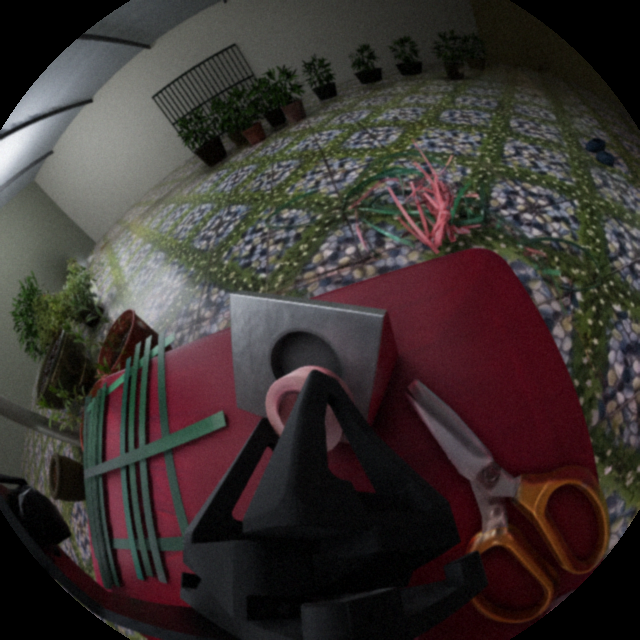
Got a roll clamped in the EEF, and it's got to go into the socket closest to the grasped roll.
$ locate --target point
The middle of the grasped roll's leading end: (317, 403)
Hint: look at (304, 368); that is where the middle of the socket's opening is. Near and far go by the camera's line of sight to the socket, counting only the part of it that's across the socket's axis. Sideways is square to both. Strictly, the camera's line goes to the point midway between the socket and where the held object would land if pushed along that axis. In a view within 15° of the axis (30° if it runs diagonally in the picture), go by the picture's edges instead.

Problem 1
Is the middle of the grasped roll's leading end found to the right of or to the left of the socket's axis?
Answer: right
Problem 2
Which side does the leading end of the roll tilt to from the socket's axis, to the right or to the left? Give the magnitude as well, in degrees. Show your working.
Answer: Leading end at (317, 403)
10 mm back along its center line: (308, 411)
If it were straight, that would be at (310, 413)
The difference has a component of 2.8 px to the left
At about 1.92 px/mm, that's 2.8 / 1.92 = 1.5 mm
Its rear end leans asin(1.5 / 10) = 9° that way, so its leading end points to the right
So: 9 degrees right
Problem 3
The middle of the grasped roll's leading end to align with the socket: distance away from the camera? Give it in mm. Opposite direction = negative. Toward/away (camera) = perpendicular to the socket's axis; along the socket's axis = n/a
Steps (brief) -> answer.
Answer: Leading end at (317, 403), socket at (304, 368)
Gap along the axis ≈ 13.5 mm
Pushed straight in, it lands at (325, 392)
Its miss has a component of 4.3 px further from the camera
Scale that way ≈ 1.37 px/mm
Offset = 4.3 / 1.37 = 3.1 mm
So: -3.1
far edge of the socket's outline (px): (286, 391)
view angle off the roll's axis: 37 degrees
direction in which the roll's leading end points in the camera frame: [0.45, -0.12, 0.89]
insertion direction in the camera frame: [0.35, -0.24, 0.90]
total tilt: 9 degrees
